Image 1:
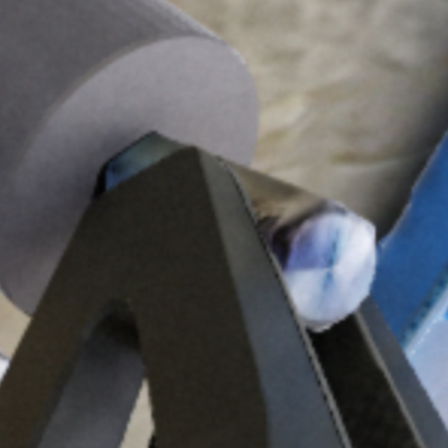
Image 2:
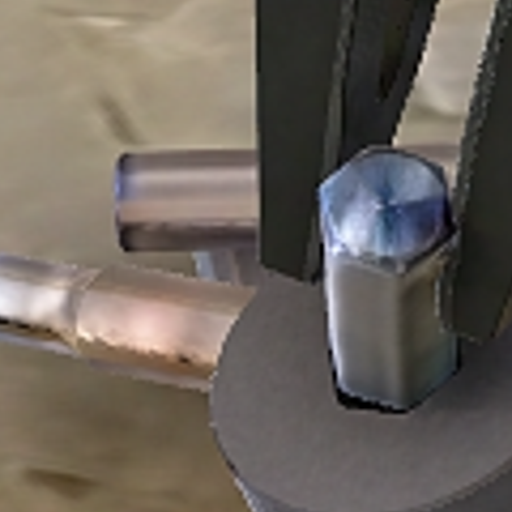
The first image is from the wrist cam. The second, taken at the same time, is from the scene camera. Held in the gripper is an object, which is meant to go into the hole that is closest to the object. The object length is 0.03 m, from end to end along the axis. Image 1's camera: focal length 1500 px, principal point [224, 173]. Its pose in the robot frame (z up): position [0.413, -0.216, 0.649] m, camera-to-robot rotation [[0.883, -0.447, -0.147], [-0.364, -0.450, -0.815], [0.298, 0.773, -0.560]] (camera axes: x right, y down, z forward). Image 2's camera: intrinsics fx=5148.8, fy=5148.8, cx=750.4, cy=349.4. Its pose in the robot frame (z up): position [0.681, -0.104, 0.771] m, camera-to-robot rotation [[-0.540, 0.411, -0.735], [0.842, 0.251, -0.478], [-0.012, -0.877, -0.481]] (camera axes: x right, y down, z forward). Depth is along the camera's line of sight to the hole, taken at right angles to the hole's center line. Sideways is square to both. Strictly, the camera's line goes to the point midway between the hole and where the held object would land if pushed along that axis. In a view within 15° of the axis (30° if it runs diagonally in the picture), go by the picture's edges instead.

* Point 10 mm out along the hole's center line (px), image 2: [359, 283]
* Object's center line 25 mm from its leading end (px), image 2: [388, 229]
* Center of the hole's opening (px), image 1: [136, 186]
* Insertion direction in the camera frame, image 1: [-0.65, -0.50, 0.57]
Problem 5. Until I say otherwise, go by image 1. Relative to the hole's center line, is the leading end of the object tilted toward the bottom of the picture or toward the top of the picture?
Down
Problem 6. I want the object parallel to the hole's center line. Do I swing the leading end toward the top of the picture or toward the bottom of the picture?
Up
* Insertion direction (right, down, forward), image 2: [0.24, 0.61, 0.75]
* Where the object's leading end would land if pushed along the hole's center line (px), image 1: [136, 178]
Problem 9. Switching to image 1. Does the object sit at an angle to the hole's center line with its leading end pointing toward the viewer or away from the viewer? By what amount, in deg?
Away, 22°
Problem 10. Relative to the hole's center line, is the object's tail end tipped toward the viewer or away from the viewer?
Toward
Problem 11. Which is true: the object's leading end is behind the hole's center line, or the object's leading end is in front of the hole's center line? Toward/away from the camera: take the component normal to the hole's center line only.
In front
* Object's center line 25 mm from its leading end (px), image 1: [295, 253]
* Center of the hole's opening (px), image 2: [395, 358]
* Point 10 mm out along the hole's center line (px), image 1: [201, 240]
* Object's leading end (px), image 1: [148, 188]
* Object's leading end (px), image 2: [393, 352]
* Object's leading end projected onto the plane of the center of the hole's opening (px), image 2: [400, 365]
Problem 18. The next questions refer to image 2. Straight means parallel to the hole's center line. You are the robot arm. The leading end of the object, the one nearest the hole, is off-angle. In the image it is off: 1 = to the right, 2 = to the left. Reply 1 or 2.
2
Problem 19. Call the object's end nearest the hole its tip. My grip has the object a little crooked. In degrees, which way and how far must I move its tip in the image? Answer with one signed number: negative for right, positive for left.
-9°
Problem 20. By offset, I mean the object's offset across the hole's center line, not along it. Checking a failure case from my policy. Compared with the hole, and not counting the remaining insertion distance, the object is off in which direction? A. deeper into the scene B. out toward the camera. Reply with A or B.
B
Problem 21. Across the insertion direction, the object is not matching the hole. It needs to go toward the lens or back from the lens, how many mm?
Back from the lens, 0.9 mm.
